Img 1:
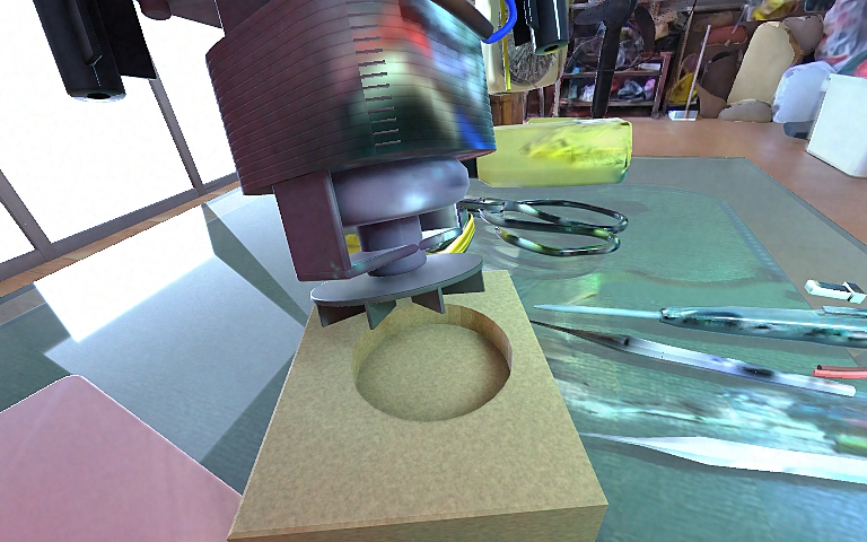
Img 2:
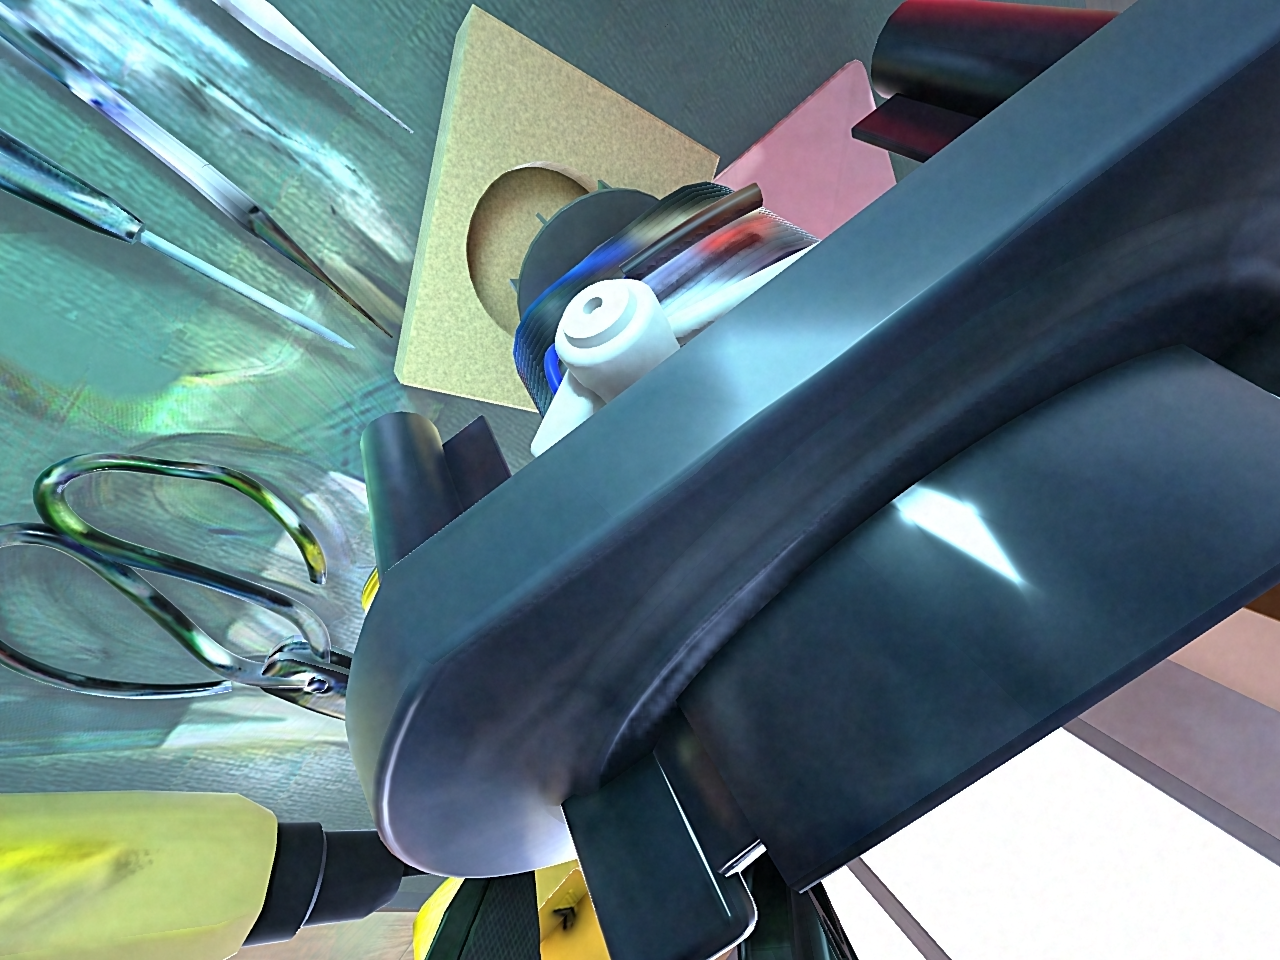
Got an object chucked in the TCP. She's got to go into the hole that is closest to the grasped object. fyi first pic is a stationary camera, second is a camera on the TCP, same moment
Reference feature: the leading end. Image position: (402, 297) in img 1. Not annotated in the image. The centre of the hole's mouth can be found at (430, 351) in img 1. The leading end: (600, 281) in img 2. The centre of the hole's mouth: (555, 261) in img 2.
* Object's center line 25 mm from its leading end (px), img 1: (389, 234)
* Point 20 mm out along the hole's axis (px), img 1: (427, 313)
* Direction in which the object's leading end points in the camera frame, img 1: [0.18, 0.96, 0.19]
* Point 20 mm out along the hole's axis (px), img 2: (575, 261)
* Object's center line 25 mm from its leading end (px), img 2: (630, 313)
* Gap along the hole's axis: 26 mm
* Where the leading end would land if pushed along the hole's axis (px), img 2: (573, 280)
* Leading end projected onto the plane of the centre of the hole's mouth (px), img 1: (409, 346)
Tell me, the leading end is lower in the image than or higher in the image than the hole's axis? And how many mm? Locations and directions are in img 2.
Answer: Lower, 7 mm
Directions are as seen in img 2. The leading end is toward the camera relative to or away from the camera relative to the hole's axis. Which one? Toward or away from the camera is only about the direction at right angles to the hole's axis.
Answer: Away
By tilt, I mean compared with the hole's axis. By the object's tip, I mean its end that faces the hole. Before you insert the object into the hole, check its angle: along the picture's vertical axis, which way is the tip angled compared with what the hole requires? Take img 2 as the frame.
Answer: Up
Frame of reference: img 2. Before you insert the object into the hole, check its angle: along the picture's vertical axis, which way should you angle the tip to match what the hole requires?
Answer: Down
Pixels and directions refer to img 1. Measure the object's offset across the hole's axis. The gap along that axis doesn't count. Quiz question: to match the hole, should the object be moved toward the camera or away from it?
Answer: Toward it
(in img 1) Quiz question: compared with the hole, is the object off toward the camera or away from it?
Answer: Away from it
